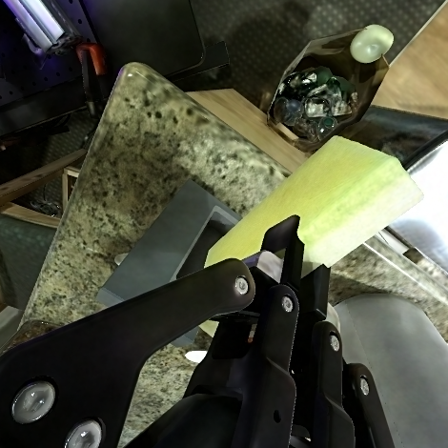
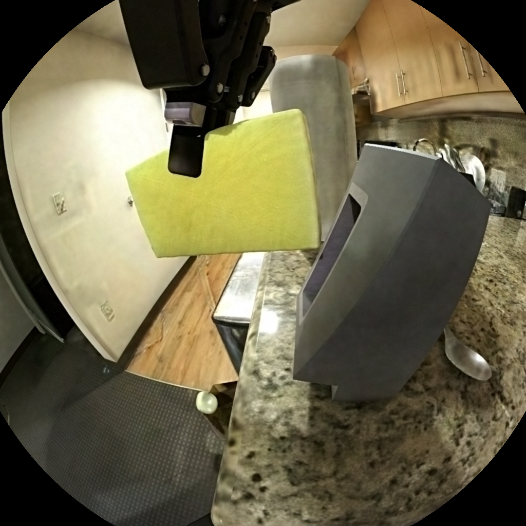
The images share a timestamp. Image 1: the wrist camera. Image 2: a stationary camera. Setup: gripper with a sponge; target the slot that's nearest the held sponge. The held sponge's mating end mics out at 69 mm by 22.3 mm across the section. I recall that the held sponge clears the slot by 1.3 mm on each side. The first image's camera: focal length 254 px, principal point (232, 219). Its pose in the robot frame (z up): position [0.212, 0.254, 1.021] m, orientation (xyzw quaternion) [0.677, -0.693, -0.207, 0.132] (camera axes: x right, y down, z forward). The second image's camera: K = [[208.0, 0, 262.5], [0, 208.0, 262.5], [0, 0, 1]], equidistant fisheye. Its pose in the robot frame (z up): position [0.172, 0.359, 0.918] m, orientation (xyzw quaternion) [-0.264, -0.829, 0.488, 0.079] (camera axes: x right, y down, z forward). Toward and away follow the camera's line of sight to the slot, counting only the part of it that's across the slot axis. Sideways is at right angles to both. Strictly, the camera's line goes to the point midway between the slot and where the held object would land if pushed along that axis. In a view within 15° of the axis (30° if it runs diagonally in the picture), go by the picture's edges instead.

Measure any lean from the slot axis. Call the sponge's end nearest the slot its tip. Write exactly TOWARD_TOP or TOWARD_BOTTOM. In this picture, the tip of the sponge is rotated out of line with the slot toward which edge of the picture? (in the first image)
TOWARD_BOTTOM
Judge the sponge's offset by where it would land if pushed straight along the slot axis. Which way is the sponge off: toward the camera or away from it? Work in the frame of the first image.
Toward the camera, 30 mm.
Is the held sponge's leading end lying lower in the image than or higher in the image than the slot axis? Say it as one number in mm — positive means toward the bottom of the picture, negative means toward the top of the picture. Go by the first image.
24
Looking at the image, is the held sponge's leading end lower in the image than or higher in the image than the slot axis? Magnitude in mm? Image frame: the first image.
24 mm lower
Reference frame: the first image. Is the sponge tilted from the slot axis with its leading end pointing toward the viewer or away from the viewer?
Toward
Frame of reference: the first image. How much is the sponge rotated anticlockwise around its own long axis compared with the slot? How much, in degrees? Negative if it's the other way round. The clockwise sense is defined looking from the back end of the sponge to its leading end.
0
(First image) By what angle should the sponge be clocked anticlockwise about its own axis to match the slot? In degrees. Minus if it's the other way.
0
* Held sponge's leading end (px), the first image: (212, 289)
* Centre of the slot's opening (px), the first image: (210, 249)
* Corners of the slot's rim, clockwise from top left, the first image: (215, 210), (237, 226), (204, 298), (174, 278)
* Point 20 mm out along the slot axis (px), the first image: (222, 238)
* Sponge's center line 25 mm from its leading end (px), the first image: (240, 266)
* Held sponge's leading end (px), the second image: (316, 178)
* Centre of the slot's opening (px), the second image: (326, 259)
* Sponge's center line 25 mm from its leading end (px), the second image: (267, 184)
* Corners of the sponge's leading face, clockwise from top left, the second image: (302, 108), (306, 114), (322, 231), (322, 249)
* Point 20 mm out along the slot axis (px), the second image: (291, 248)
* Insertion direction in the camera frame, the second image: [0.96, 0.29, 0.03]
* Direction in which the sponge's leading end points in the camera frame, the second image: [0.95, -0.03, -0.32]
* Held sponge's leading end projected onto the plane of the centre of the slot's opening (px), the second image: (351, 192)
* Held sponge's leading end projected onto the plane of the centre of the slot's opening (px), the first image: (199, 297)
